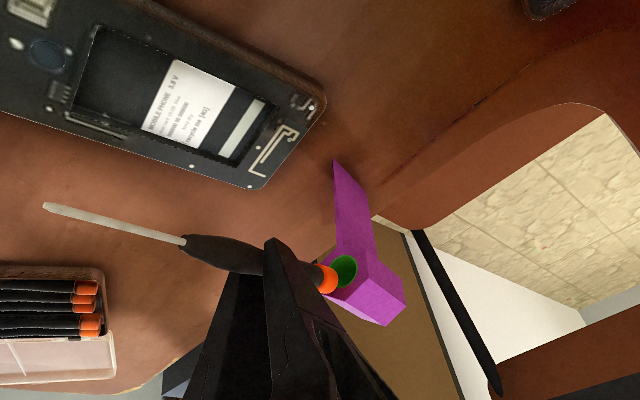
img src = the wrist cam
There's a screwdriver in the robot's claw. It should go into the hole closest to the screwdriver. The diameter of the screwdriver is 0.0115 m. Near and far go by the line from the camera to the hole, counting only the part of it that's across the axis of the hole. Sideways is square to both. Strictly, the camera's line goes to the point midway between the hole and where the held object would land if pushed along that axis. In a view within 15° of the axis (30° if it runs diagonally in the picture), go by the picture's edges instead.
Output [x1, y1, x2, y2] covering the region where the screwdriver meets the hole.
[280, 240, 380, 340]
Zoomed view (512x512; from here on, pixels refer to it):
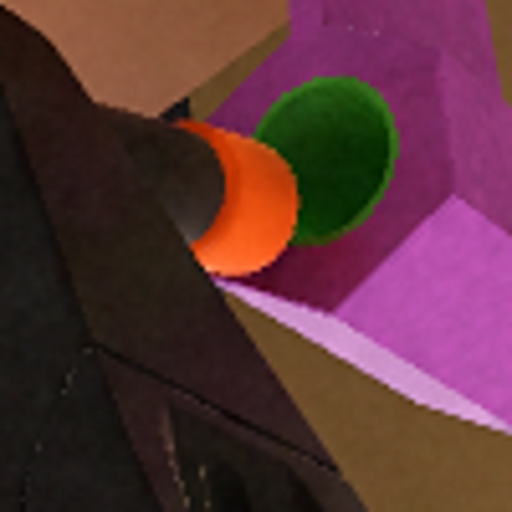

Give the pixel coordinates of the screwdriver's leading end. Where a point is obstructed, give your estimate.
[244, 207]

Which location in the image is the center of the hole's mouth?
[318, 159]

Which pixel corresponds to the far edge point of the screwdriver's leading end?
[194, 175]

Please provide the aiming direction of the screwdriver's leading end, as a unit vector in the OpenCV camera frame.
[0.48, 0.28, 0.83]

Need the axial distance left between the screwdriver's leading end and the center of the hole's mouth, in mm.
3 mm

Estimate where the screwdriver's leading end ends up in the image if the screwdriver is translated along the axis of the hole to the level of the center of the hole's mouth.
[264, 221]

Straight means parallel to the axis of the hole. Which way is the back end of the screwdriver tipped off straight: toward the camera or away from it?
The back end is tipped toward the camera.

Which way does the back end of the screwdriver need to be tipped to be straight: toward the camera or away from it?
The back end needs to be tipped away from the camera.

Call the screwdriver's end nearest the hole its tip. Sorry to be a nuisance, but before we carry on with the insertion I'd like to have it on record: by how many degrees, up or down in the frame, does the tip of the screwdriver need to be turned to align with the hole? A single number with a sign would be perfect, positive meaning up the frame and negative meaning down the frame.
-8°

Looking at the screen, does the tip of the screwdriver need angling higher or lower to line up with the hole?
Lower

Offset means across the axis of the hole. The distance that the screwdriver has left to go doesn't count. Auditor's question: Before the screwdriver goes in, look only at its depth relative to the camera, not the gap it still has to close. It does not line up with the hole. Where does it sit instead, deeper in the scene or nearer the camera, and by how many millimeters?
Deeper in the scene, 1 mm

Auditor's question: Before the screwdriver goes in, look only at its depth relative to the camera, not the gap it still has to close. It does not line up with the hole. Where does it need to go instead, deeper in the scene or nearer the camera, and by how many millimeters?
Nearer the camera, 1 mm

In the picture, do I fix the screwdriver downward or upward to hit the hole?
Fix it upward in the picture.
